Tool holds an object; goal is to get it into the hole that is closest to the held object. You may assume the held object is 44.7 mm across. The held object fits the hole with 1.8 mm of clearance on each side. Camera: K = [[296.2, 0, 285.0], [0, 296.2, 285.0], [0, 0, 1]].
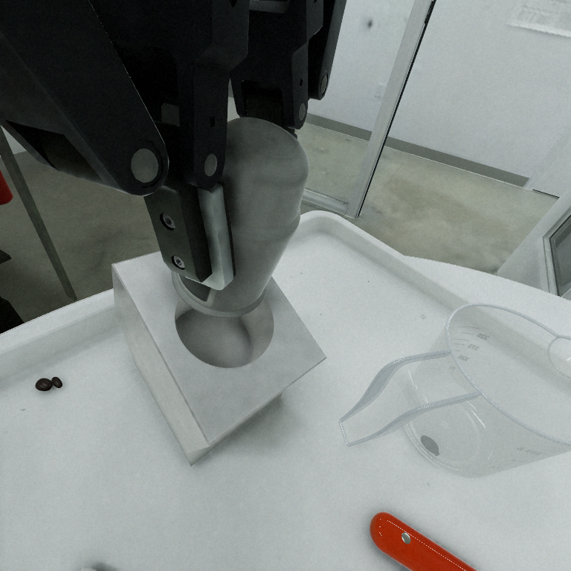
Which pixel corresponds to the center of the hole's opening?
(227, 317)
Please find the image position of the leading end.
(221, 278)
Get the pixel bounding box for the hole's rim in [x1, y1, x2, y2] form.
[174, 275, 273, 367]
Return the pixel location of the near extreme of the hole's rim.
(204, 362)
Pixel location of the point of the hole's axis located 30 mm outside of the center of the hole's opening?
(247, 288)
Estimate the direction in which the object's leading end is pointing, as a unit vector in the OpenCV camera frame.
[-0.36, 0.55, 0.76]
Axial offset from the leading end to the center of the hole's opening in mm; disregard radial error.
9.3 mm
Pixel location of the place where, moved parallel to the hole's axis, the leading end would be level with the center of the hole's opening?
(216, 287)
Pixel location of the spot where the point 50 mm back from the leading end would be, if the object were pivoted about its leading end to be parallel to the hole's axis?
(256, 205)
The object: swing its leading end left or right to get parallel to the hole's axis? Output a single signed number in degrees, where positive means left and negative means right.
+4
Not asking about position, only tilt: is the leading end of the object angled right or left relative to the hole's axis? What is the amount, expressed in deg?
right, 4°
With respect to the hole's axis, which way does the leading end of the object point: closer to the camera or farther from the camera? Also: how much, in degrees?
closer, 2°
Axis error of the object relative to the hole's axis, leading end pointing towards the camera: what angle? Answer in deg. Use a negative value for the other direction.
+2
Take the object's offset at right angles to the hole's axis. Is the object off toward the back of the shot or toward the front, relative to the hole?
Toward the back
